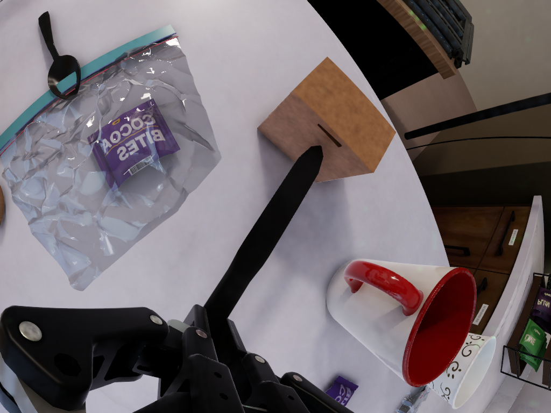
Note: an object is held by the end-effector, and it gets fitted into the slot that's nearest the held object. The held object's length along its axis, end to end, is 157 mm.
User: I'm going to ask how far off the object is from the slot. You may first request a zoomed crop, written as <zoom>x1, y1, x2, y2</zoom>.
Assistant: <zoom>240, 80, 390, 230</zoom>
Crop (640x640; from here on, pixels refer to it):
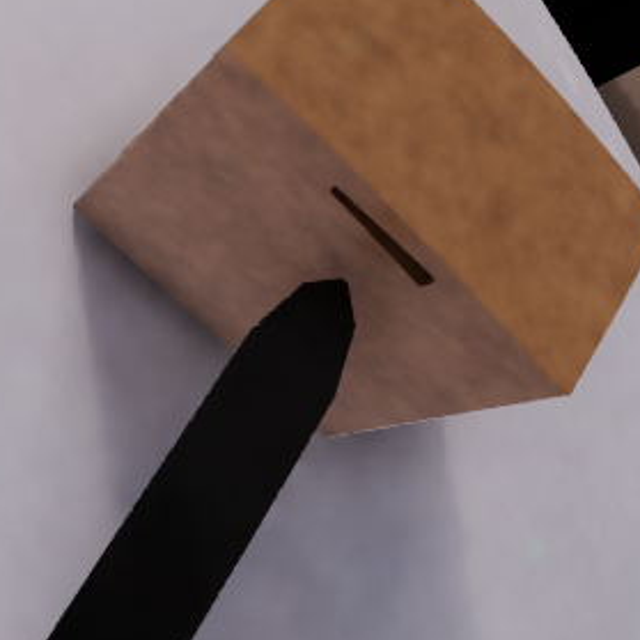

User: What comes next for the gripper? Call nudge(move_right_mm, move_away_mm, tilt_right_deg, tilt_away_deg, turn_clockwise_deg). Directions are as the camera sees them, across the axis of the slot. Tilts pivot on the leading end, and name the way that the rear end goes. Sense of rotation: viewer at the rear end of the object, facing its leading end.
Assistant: nudge(0.3, -10.2, -4, -1, 0)
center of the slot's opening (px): (379, 237)
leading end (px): (344, 280)
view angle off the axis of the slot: 57°
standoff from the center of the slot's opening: 3.1 mm
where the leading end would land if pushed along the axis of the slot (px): (355, 266)
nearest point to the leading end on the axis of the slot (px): (368, 252)
